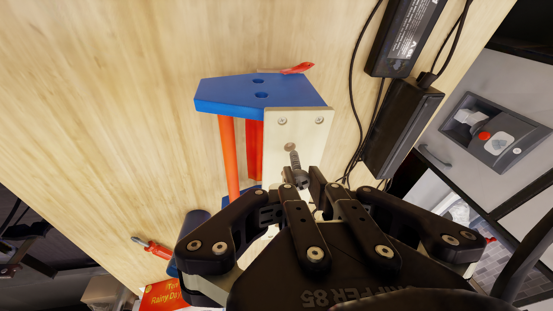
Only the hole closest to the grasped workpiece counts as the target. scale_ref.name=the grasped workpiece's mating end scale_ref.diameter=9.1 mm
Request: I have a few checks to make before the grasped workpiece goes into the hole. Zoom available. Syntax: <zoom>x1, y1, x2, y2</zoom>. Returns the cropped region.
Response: <zoom>240, 120, 340, 220</zoom>
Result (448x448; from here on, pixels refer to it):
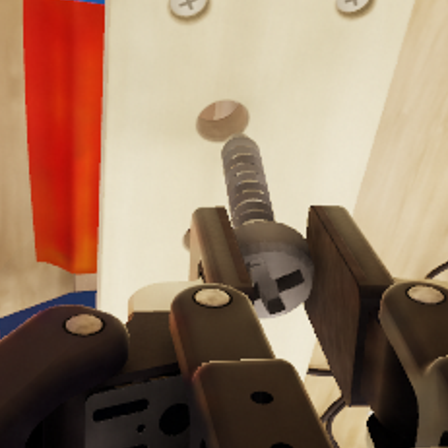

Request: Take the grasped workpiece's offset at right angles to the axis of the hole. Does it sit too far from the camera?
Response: Yes.

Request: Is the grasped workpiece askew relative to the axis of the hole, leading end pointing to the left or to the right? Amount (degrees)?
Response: 5° right

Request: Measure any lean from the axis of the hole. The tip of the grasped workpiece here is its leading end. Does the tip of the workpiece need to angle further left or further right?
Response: Further left

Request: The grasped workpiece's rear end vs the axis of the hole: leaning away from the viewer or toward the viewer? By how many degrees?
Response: 9° toward

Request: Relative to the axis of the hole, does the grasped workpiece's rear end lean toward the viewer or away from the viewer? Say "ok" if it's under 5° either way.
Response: toward

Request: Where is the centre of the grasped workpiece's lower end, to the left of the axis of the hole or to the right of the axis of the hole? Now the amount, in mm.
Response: 2 mm right

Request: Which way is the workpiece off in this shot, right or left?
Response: It's off to the right.

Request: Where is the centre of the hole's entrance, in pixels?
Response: [222, 121]

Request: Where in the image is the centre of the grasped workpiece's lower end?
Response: [238, 142]

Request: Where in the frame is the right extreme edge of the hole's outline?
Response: [247, 113]

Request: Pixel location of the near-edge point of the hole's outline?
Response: [216, 103]

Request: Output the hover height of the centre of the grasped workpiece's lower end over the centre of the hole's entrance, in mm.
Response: 7

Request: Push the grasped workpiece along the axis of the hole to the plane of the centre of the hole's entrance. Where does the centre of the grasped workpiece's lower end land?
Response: [232, 125]

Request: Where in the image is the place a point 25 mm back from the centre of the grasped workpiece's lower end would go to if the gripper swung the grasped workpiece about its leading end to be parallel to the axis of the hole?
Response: [263, 217]

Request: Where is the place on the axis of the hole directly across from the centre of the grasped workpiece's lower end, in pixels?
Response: [228, 139]
